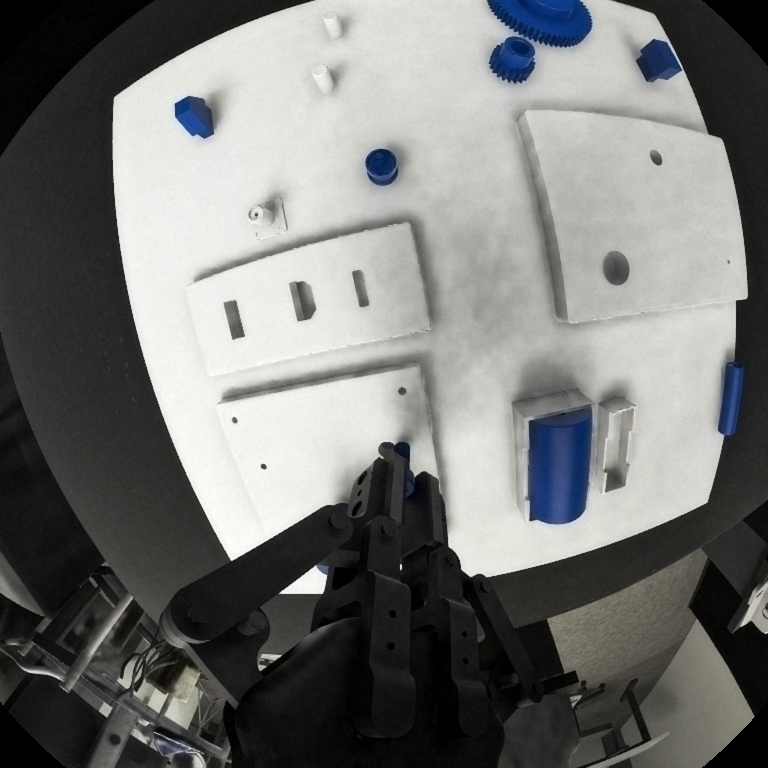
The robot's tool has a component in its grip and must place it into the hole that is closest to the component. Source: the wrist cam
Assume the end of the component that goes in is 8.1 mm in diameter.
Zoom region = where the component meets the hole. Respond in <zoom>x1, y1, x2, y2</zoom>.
<zoom>340, 400, 440, 500</zoom>
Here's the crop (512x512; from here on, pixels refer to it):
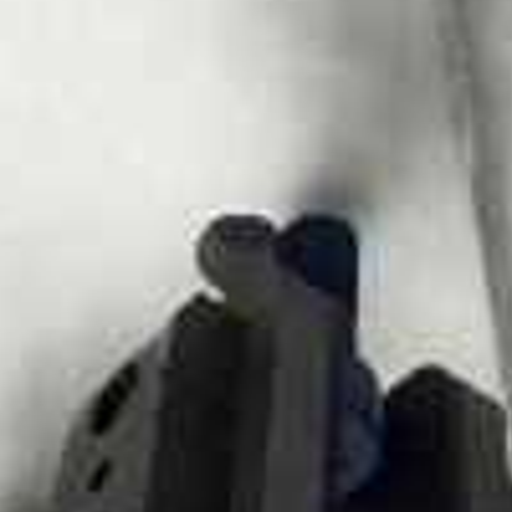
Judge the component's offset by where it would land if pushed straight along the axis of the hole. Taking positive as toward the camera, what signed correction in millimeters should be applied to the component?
-3.2 mm
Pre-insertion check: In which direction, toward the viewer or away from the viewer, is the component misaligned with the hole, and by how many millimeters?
Toward the viewer, 3.2 mm
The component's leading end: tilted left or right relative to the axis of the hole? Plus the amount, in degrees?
1° right
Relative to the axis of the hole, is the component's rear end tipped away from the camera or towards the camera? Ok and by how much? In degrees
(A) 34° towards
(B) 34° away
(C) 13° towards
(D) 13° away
D
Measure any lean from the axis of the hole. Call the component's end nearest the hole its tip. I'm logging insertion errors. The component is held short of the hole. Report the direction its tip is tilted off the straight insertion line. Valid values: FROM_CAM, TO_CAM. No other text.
TO_CAM
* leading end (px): (317, 242)
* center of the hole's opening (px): (241, 255)
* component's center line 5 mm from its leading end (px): (315, 277)
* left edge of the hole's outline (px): (195, 252)
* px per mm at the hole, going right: 10.2
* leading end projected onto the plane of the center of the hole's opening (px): (317, 230)
